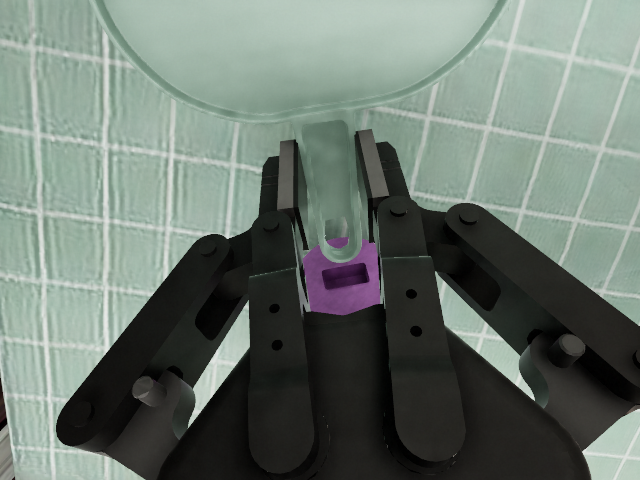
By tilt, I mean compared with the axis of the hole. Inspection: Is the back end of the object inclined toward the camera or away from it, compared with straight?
The back end is inclined 4° away from the camera.

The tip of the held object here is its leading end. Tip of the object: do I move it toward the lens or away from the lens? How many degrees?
Away from the lens, 4°

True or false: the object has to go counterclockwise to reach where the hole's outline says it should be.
True.

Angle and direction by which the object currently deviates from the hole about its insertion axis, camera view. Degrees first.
5° clockwise

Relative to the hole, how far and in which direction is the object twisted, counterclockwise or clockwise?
It's twisted 5° clockwise.
